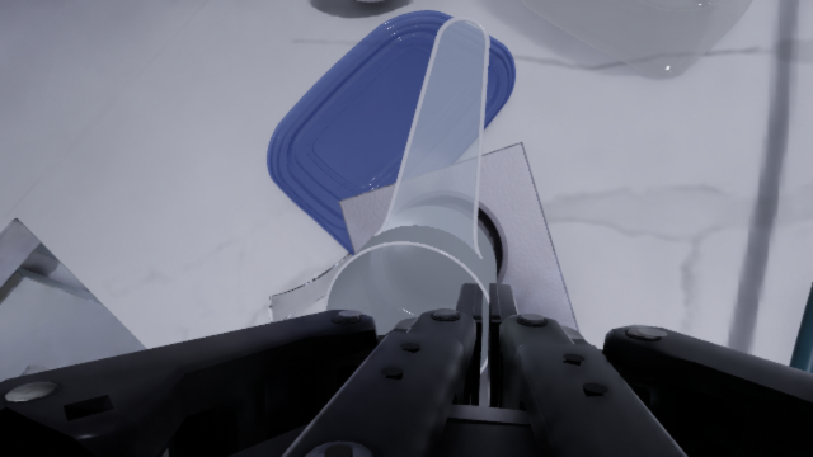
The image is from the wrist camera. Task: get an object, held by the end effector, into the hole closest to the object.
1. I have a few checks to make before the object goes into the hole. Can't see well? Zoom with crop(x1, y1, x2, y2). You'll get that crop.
crop(320, 170, 540, 390)
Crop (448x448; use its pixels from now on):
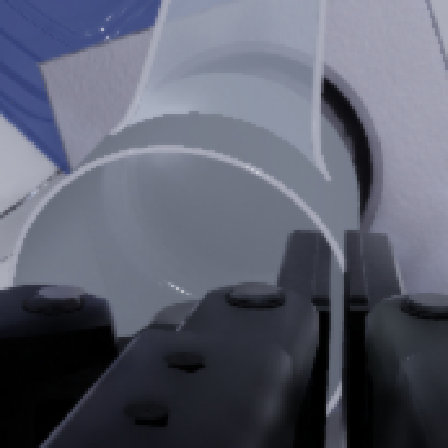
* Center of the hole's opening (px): [251, 171]
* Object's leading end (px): [229, 194]
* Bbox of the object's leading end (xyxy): [107, 71, 357, 309]
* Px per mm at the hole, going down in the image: 5.1
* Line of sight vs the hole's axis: 10°

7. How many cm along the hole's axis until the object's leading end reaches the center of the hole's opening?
Unclear when looking along the axis: probably 1.60 to 3.70 cm. A side view would help.
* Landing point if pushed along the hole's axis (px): [245, 179]
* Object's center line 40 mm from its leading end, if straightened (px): [186, 233]

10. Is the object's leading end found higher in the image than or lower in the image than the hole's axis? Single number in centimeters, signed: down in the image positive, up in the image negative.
0.16

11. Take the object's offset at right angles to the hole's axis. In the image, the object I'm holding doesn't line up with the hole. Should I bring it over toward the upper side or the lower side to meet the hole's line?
upper

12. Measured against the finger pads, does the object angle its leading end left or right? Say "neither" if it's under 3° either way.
neither

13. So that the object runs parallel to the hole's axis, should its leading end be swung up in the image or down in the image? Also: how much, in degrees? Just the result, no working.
Down, 12°

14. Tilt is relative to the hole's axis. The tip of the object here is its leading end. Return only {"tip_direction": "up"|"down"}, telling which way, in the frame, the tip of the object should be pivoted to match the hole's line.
{"tip_direction": "down"}

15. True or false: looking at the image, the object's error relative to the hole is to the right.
False

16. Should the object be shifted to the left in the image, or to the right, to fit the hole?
It should be shifted to the right.

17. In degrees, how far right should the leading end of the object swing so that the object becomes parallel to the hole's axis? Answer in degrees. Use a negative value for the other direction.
0
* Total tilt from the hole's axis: 12°
